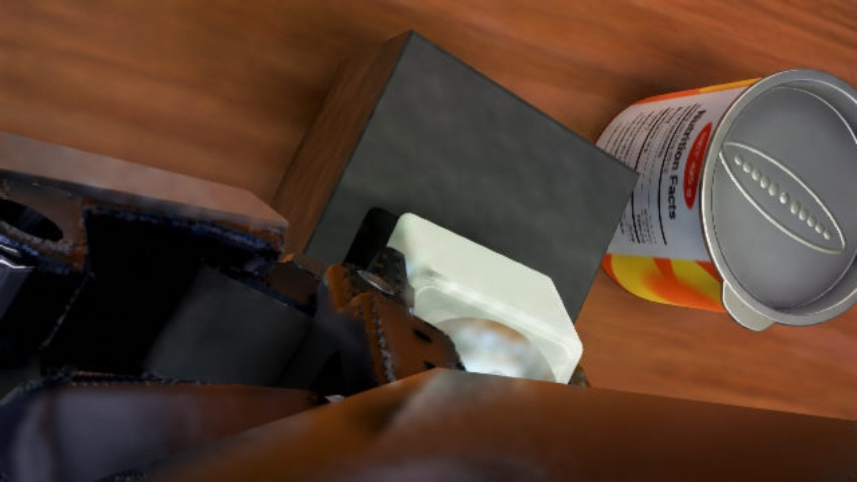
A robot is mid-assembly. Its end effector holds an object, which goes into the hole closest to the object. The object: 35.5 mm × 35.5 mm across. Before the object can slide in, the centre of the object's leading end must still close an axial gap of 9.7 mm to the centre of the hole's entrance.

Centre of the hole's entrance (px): (407, 319)
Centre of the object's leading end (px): (444, 320)
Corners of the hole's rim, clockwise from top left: (371, 202), (511, 278), (442, 432), (293, 364)
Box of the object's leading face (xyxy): [332, 208, 555, 428]
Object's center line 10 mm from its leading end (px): (446, 329)
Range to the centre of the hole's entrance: 21.2 cm
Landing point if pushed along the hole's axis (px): (426, 315)
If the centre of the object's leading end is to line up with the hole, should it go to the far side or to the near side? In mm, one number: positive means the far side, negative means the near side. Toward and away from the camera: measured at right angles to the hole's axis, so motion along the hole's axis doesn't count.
-4.1
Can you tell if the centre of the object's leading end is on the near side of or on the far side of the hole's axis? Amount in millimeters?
4.1 mm to the far side
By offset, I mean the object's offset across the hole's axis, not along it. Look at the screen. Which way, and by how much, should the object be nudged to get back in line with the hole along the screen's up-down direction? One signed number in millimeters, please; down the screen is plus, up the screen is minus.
+2.0 mm
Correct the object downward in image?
Yes
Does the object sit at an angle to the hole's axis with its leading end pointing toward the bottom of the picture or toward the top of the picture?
Up
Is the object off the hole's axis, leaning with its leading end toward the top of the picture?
Yes
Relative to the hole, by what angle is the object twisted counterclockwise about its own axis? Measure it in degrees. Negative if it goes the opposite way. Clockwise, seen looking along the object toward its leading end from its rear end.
3
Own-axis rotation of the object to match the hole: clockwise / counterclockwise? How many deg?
3° clockwise
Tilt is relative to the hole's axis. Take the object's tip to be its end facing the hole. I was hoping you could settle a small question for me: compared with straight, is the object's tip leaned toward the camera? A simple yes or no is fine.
No
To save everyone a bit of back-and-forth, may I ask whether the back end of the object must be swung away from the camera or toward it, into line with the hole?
Away
